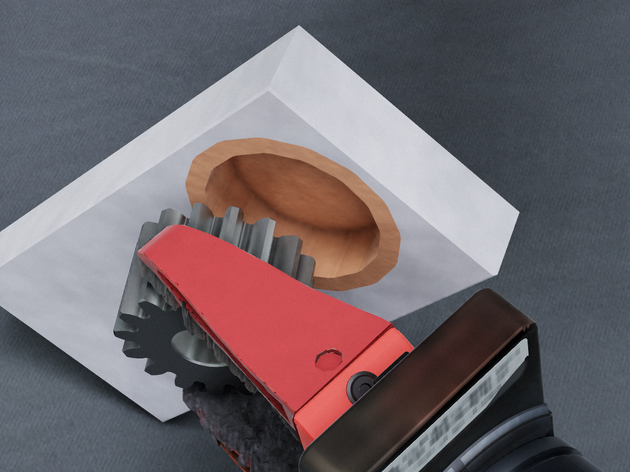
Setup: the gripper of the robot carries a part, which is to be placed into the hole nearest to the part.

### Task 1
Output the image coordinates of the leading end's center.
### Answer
(226,256)
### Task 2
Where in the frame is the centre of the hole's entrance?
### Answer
(291,217)
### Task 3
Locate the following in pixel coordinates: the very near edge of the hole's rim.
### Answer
(316,166)
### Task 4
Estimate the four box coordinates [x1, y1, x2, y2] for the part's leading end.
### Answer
[138, 202, 316, 306]
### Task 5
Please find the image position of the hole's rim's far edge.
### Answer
(269,264)
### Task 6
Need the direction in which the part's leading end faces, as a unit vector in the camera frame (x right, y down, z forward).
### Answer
[0.16, -0.81, 0.57]
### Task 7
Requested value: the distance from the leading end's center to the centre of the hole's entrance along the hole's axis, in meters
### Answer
0.0148
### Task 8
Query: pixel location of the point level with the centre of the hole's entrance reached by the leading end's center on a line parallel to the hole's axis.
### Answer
(249,209)
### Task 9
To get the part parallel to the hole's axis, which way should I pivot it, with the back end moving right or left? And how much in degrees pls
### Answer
10° left
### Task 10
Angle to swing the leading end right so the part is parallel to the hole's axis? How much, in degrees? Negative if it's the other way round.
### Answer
10
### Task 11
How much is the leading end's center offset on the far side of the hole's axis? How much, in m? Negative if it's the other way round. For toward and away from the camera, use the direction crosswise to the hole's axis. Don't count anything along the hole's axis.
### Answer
0.0045
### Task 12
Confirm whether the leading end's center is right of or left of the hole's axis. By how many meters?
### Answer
0.0099 m left
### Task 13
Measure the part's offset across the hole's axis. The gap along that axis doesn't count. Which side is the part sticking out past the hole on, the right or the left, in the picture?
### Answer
left
